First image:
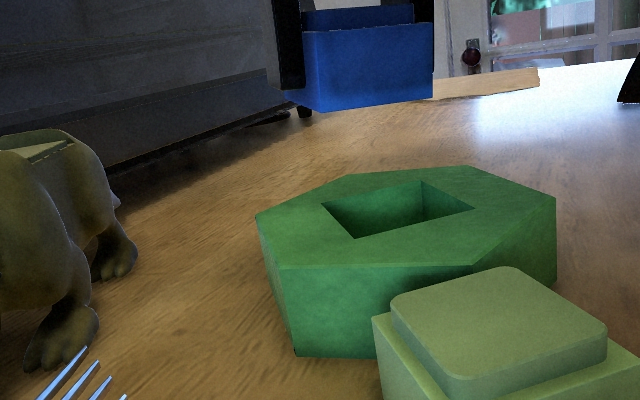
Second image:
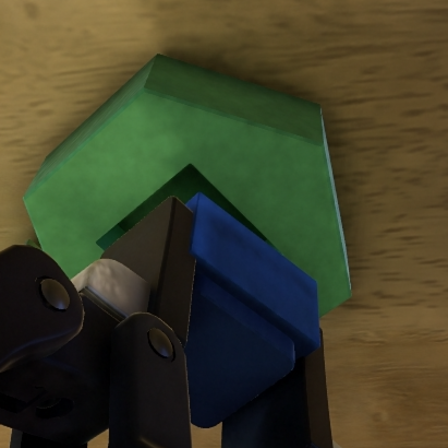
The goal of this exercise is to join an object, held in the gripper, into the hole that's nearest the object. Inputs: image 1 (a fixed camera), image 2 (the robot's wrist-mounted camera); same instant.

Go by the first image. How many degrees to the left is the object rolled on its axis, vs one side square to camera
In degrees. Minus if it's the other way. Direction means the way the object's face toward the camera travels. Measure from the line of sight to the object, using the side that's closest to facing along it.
-23

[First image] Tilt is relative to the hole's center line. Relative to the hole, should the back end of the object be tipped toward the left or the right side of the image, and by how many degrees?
Toward the left side, 5 degrees

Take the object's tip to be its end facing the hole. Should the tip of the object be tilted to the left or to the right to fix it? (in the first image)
The tip should be tilted to the right.

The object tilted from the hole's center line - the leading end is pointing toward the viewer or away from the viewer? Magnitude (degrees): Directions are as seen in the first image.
away, 2°

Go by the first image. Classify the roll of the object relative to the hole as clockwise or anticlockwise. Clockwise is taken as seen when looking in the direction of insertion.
anticlockwise

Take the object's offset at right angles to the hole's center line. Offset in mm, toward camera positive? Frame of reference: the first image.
-10.7 mm

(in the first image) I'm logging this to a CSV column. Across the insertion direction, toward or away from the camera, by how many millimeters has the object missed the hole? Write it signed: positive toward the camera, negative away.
-10.7

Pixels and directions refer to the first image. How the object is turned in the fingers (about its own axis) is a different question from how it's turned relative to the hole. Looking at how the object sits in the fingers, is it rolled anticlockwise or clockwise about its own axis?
anticlockwise
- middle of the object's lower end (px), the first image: [354, 98]
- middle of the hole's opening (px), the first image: [391, 205]
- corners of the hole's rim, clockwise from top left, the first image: [320, 203], [420, 179], [476, 208], [354, 239]
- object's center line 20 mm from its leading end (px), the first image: [350, 24]
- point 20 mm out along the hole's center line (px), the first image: [383, 136]
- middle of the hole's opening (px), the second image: [189, 249]
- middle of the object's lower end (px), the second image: [207, 282]
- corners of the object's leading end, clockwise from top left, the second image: [100, 283], [199, 190], [318, 282], [215, 361]
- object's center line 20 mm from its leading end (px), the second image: [200, 349]
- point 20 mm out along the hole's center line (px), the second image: [180, 295]
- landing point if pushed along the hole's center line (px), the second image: [217, 212]
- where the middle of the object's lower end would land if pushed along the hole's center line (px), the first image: [367, 196]

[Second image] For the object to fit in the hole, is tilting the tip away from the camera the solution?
Yes

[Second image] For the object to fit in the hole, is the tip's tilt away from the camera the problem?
No

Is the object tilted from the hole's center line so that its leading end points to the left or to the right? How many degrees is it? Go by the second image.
left, 1°
